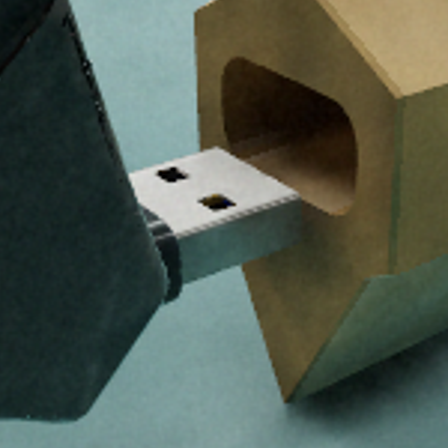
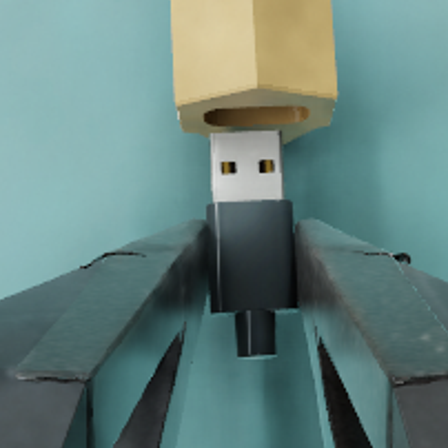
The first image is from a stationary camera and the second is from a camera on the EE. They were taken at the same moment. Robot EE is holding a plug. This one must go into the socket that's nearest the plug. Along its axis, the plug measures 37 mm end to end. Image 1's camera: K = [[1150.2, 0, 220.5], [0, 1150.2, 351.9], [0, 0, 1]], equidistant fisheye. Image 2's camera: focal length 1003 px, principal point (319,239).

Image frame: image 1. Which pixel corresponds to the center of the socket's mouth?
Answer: (285,134)
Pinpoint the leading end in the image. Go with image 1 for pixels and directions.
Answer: (255,193)
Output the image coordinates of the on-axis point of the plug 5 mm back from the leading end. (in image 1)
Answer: (205,210)
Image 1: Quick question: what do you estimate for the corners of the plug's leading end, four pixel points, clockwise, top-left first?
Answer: (212,144), (301,194), (300,245), (213,192)
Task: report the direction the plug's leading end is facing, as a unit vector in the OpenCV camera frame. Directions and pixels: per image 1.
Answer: [0.82, -0.33, 0.47]
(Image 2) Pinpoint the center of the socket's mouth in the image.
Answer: (256,116)
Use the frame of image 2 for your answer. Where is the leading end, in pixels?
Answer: (245,135)
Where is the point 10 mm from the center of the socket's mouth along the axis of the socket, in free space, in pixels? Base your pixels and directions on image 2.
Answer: (260,176)
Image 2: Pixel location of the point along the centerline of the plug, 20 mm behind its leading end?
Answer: (251,253)
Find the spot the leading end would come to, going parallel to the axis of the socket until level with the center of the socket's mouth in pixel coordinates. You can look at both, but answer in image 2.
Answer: (245,126)
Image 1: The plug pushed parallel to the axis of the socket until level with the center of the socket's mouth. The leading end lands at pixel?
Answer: (270,188)
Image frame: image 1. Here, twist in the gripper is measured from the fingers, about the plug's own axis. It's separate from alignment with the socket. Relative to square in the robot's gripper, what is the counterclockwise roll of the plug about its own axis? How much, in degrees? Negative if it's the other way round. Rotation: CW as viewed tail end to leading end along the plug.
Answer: -1
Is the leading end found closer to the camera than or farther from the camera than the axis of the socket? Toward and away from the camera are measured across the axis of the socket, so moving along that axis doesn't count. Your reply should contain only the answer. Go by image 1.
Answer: Farther
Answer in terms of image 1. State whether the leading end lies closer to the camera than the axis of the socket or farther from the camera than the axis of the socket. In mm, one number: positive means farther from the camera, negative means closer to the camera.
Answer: 4.4
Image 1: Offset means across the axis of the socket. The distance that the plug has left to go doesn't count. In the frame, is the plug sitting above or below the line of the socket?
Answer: Below
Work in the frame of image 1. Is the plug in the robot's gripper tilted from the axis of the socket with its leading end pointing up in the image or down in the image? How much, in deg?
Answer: 1° down
